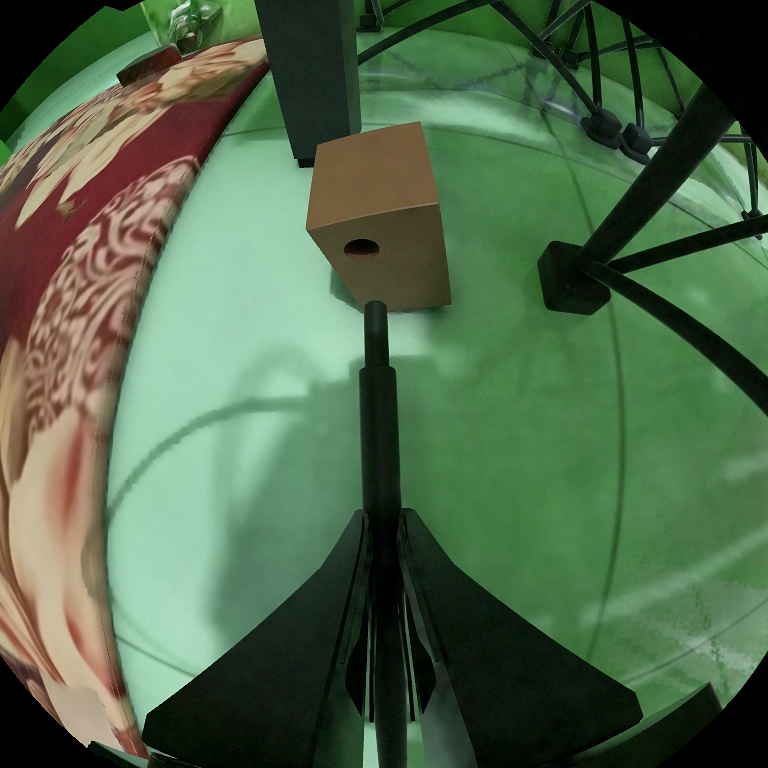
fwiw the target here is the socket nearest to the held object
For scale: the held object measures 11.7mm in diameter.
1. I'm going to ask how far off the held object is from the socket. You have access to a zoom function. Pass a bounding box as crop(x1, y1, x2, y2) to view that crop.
crop(230, 200, 470, 440)
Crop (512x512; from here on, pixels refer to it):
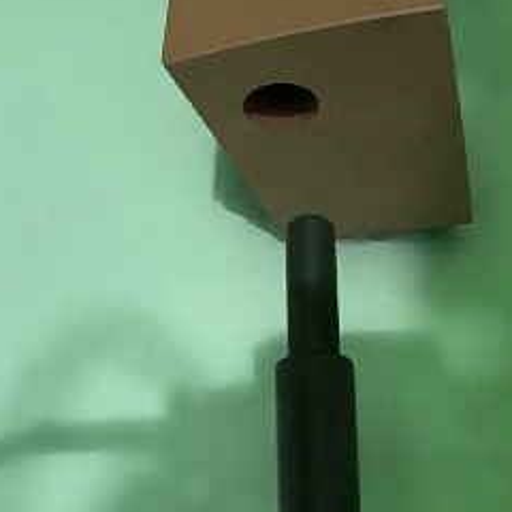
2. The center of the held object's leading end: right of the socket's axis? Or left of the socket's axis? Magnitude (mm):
4.3 mm right
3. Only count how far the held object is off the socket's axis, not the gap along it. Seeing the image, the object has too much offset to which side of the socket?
The right
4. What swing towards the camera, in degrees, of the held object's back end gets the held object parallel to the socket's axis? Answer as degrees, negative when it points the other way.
1
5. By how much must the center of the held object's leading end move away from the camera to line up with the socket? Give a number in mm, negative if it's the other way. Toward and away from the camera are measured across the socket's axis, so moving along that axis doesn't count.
-1.8
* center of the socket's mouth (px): (280, 106)
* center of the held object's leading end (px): (309, 223)
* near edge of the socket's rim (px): (279, 82)
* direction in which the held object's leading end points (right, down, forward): [-0.04, -0.97, 0.22]
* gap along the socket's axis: 22.0 mm
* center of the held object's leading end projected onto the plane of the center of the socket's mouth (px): (306, 112)
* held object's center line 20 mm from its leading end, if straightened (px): (314, 344)
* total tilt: 1 degree
